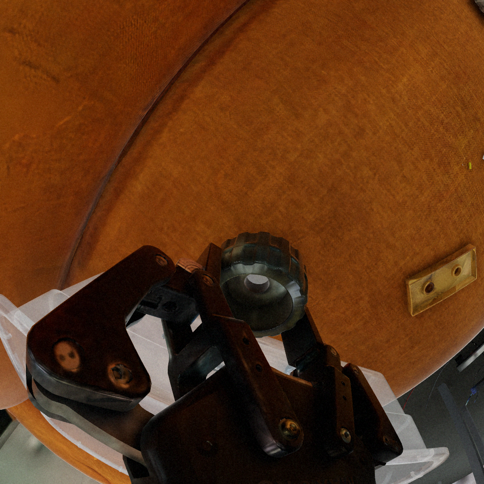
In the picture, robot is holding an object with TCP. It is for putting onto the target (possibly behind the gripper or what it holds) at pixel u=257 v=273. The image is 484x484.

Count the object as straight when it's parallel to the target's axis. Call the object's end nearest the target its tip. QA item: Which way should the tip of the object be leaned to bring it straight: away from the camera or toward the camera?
The tip should be leaned 8.0° away from the camera.
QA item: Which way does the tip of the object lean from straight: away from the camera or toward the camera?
The tip leans 8.0° toward the camera.
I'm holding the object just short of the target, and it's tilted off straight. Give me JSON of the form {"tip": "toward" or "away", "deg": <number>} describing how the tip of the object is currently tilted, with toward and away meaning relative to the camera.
{"tip": "toward", "deg": 8.0}
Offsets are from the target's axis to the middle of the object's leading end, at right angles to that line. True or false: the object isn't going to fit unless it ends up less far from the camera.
False
